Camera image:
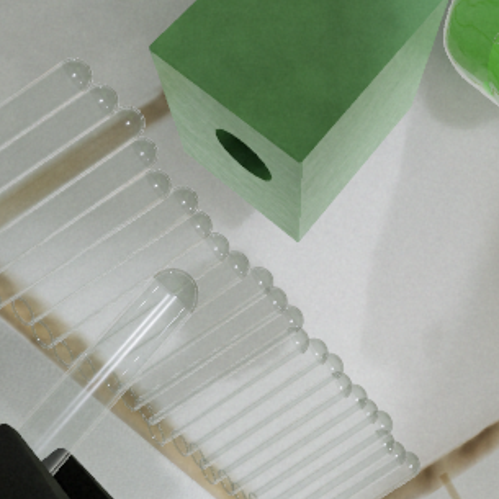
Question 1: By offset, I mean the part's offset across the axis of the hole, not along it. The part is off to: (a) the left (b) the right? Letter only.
b
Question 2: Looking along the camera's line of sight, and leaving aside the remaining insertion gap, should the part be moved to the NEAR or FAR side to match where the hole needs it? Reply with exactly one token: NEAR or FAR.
FAR
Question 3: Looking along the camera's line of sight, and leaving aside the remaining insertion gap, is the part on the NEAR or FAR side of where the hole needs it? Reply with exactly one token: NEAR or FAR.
NEAR
